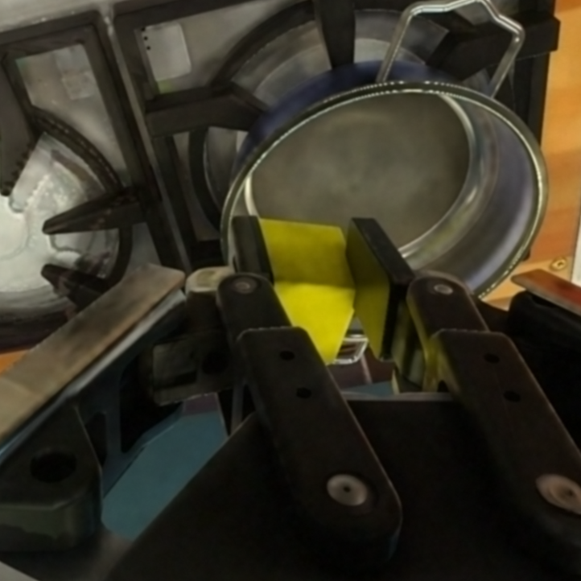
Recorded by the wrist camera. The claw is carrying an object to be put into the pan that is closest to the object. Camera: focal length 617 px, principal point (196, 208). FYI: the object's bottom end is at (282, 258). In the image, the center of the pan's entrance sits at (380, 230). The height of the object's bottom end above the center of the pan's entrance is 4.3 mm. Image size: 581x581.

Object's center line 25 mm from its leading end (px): (294, 315)
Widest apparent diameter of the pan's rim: 312 px
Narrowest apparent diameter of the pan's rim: 231 px
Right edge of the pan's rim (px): (537, 187)
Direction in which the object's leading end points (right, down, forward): [-0.02, -0.56, 0.83]
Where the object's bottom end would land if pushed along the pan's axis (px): (281, 250)
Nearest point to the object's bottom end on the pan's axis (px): (384, 239)
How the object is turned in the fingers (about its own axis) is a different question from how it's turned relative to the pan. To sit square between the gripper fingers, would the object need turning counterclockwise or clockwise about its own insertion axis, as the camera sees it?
Counterclockwise
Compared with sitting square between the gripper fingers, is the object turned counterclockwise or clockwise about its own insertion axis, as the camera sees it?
Clockwise
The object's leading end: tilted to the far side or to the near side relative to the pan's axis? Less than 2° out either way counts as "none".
none
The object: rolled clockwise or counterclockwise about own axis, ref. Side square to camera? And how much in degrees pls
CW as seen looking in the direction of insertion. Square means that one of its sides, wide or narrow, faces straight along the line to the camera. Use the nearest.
Clockwise, 22°
